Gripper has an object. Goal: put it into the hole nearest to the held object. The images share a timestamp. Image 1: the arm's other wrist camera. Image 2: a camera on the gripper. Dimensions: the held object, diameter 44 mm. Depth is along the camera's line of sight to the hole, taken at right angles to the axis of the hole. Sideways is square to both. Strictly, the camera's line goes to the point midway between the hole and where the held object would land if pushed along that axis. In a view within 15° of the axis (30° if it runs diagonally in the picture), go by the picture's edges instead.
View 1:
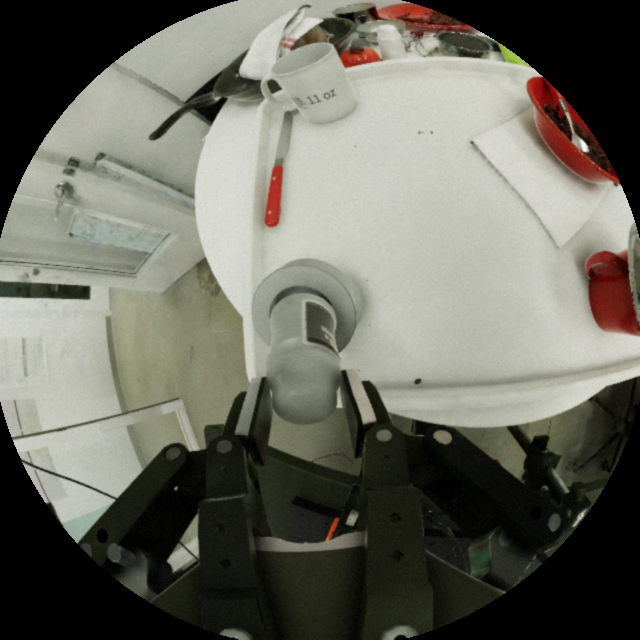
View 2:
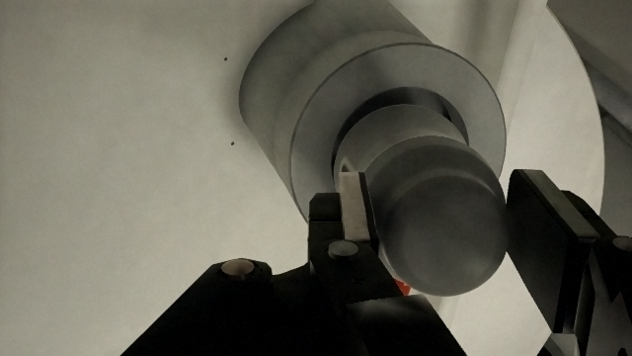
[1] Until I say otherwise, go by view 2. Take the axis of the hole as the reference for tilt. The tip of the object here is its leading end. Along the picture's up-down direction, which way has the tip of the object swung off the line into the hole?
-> Downward
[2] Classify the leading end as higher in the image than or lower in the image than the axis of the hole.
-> Lower
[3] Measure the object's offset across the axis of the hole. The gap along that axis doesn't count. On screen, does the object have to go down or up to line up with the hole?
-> Up
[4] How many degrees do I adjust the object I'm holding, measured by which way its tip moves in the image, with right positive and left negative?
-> -12°
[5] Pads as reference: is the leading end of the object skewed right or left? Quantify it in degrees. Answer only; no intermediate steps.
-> Left, 1°
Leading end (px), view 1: [303, 322]
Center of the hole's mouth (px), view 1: [301, 318]
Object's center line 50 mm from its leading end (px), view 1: [303, 377]
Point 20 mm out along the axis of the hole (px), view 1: [294, 331]
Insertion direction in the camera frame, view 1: [0.14, -0.42, 0.90]
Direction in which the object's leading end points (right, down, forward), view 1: [-0.07, -0.52, 0.85]
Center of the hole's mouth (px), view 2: [401, 158]
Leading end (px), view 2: [402, 172]
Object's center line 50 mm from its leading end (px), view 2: [432, 216]
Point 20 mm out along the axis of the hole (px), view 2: [424, 178]
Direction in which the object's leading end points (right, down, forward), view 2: [-0.03, -0.23, 0.97]
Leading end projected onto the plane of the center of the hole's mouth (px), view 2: [392, 163]
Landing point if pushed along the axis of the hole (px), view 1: [305, 316]
